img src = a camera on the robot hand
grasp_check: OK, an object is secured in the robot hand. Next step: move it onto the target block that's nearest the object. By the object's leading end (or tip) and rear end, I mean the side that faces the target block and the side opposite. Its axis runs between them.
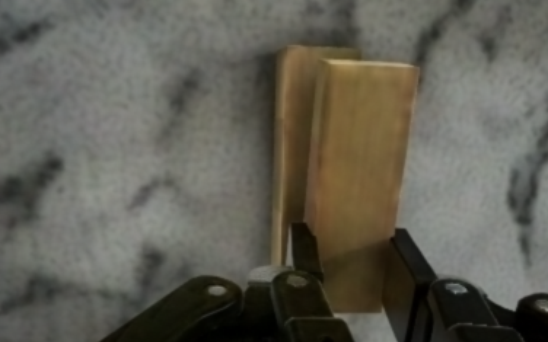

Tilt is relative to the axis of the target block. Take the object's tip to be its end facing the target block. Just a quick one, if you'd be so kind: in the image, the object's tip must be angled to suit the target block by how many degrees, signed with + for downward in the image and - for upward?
+10°
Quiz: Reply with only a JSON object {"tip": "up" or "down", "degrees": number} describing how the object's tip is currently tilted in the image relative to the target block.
{"tip": "up", "degrees": 10}
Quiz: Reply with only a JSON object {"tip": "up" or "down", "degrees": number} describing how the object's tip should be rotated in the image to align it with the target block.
{"tip": "down", "degrees": 10}
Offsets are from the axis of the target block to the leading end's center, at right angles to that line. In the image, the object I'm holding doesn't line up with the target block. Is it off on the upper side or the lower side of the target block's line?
lower
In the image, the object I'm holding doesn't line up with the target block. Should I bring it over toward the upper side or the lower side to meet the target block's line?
upper
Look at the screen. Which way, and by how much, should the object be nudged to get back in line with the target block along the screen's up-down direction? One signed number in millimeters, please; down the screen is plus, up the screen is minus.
-2.2 mm
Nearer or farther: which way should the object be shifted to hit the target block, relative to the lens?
Nearer
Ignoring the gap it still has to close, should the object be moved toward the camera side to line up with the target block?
Yes
